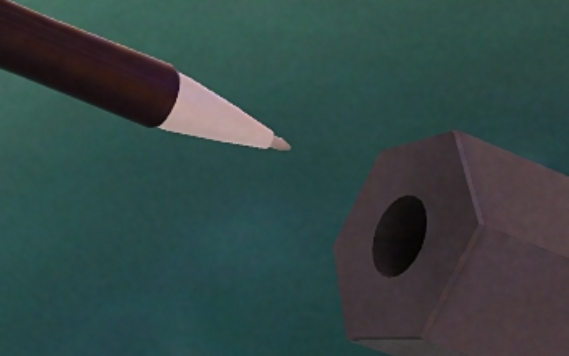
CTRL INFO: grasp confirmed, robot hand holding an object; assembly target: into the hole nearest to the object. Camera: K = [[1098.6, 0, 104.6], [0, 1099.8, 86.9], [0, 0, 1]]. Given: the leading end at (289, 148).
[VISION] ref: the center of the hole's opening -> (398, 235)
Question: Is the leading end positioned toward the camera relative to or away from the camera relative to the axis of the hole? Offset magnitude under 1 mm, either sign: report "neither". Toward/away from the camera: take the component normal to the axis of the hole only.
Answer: Away
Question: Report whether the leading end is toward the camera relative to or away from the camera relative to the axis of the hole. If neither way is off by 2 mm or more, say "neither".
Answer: Away
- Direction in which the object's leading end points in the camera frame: [0.89, 0.35, 0.29]
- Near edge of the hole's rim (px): (422, 245)
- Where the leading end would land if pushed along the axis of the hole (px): (396, 190)
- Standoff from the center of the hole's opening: 18 mm
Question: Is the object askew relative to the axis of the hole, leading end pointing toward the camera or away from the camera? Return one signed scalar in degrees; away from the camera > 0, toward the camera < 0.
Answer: 0.7
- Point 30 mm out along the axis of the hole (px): (214, 166)
